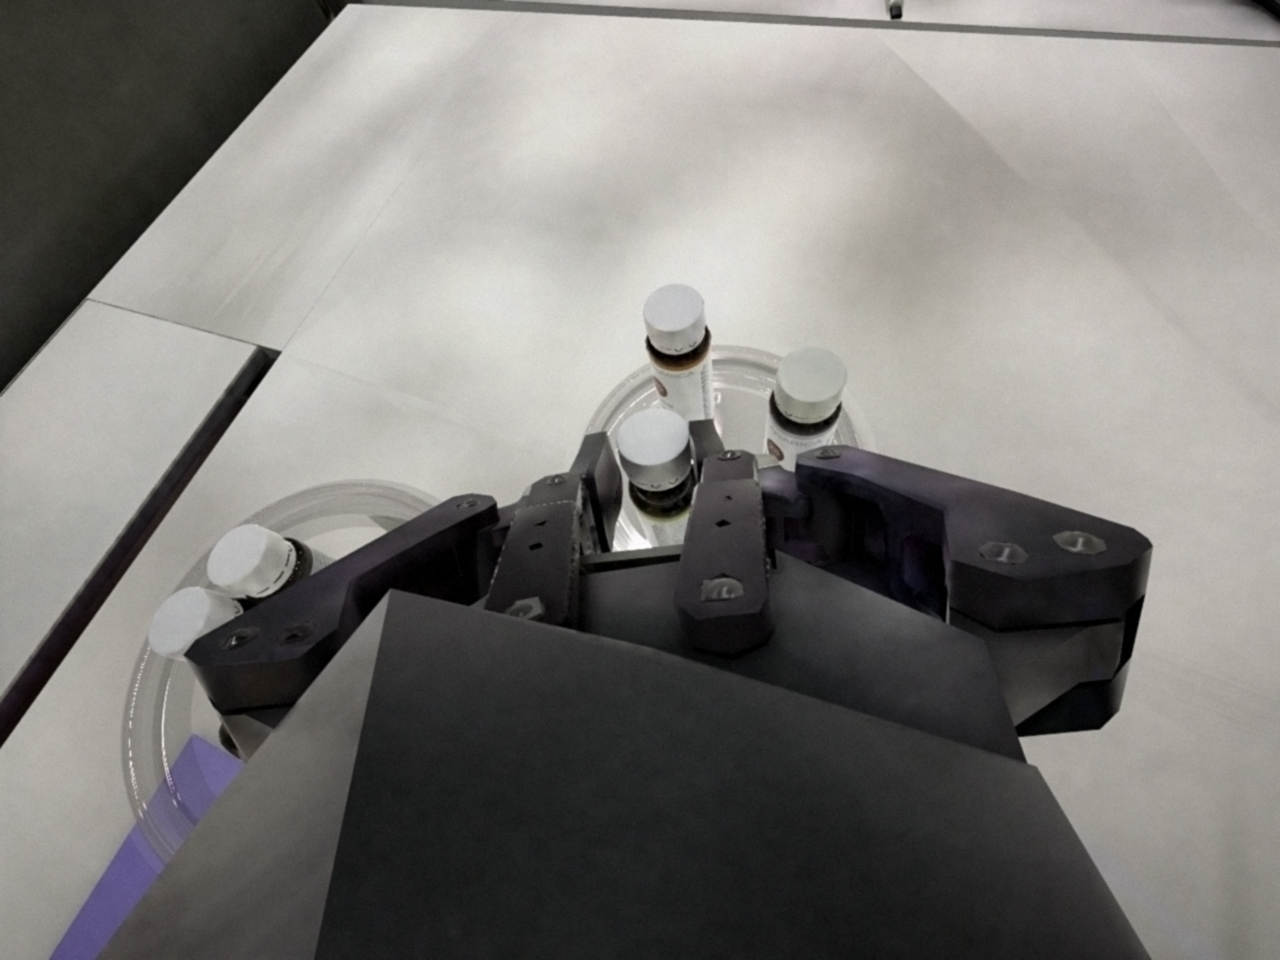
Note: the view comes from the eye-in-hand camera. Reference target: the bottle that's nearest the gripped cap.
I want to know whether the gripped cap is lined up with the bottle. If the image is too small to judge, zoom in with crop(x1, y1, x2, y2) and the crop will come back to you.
crop(590, 400, 720, 530)
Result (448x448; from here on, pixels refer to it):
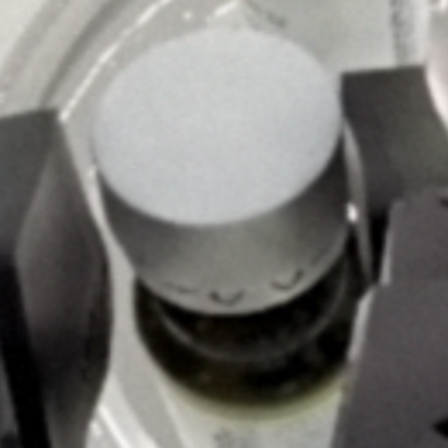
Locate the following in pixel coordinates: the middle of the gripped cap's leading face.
x=234, y=217
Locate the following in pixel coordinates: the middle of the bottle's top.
x=242, y=247
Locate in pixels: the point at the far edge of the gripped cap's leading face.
x=210, y=131
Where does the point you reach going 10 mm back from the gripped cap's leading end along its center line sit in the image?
x=220, y=148
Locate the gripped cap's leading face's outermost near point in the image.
x=261, y=311
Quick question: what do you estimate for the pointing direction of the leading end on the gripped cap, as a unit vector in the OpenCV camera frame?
[0.15, 0.57, 0.81]
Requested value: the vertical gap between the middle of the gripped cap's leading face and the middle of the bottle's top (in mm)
6.6 mm
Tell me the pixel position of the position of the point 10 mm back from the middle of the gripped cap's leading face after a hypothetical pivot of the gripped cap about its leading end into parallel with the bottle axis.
x=220, y=166
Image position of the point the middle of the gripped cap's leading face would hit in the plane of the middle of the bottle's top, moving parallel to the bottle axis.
x=243, y=249
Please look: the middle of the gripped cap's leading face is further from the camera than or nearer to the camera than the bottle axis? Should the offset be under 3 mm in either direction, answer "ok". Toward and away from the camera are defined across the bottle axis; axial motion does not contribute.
ok
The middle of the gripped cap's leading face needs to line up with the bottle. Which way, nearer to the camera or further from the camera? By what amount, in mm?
further, 0.2 mm
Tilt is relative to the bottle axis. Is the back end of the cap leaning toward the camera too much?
No
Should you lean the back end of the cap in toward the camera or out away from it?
toward
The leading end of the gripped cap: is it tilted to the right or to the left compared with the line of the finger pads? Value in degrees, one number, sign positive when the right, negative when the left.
0
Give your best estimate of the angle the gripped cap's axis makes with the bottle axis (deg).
11°
